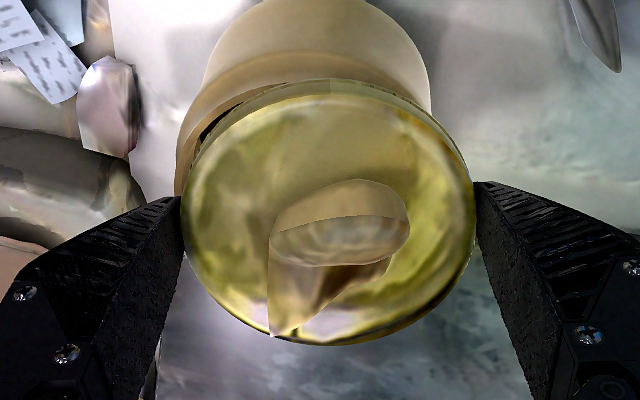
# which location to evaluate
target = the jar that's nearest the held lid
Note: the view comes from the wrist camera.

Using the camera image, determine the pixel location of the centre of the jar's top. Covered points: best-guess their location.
[304, 205]
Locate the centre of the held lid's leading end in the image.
[328, 216]
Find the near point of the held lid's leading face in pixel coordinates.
[344, 78]
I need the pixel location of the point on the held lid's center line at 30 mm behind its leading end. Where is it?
[328, 276]
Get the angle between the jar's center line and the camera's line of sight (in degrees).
34 degrees
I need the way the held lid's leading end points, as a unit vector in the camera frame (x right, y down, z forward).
[0.01, -0.49, 0.87]
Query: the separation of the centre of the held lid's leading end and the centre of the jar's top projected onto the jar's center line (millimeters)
4.5 mm
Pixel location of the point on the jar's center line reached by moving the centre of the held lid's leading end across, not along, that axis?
[303, 213]
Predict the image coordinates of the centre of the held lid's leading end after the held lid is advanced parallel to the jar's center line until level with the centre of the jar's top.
[328, 207]
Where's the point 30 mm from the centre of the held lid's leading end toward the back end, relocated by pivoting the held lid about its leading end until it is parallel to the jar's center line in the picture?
[322, 283]
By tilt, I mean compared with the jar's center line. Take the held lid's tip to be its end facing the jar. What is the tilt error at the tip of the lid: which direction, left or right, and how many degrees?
Left, 2°
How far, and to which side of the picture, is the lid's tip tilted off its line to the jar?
2° to the left
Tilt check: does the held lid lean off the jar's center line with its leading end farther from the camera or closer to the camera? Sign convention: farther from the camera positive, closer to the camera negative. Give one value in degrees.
+5
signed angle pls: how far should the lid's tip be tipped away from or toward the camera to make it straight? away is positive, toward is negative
-5°
